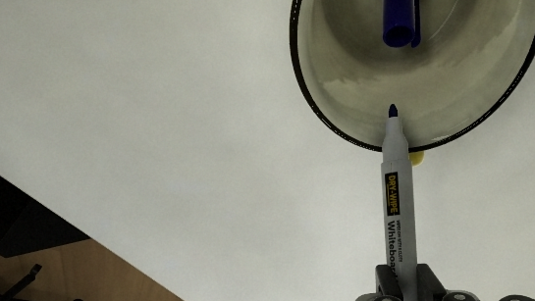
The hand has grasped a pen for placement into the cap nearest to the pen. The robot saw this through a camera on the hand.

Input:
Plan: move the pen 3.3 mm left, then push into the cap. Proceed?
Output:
Not yet. That move goes the wrong way. Tilt the pen's back end 3° left and 8° towards the camera, pivoting on its leading end. Move the pen 3.3 mm right. Then slide it straight in.
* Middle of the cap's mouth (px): (398, 36)
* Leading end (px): (392, 103)
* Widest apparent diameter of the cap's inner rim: 28 px
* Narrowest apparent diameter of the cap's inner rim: 20 px
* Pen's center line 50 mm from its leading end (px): (398, 207)
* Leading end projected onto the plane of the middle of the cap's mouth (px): (391, 36)
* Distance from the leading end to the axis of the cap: 3.3 mm
